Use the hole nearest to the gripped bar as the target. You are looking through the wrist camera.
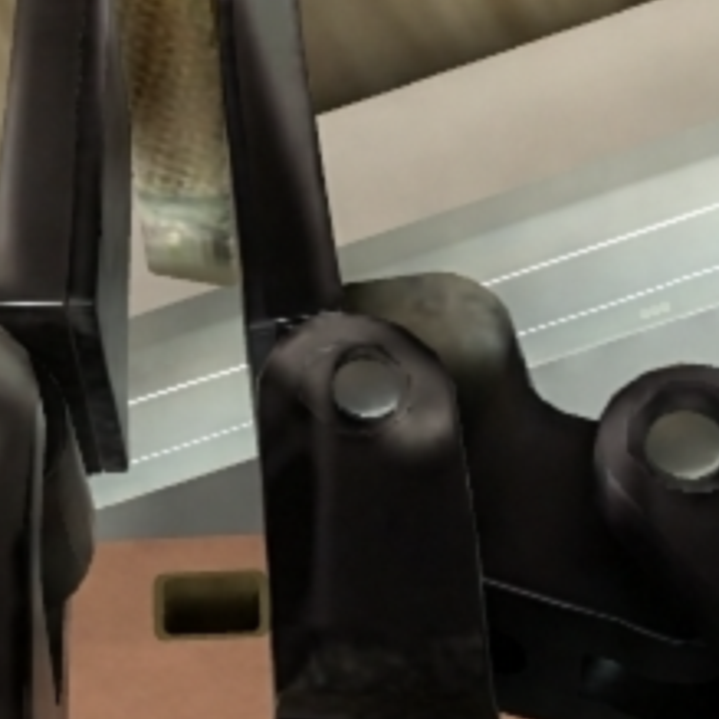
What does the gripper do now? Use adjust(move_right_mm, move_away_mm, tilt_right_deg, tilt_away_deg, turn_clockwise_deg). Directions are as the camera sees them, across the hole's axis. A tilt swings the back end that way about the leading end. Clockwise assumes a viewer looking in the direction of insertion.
adjust(-1.7, 2.4, 1, 8, -15)
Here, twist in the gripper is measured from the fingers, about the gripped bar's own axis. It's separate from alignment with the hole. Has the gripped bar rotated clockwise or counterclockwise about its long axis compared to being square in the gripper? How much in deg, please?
Clockwise, 14 degrees
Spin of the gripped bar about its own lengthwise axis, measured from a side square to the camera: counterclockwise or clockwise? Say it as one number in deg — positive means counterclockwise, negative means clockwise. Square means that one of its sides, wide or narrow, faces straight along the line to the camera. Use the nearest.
-19
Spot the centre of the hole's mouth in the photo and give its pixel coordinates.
[211, 604]
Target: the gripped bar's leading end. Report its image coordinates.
[197, 261]
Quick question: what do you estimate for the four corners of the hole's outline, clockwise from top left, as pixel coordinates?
[162, 578], [258, 574], [261, 631], [162, 635]
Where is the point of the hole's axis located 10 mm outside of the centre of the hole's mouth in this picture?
[206, 553]
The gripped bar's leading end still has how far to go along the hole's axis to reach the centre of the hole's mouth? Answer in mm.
60.1 mm
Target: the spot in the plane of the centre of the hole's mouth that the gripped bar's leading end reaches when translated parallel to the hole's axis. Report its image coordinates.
[227, 622]
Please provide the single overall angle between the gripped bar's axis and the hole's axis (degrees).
8 degrees
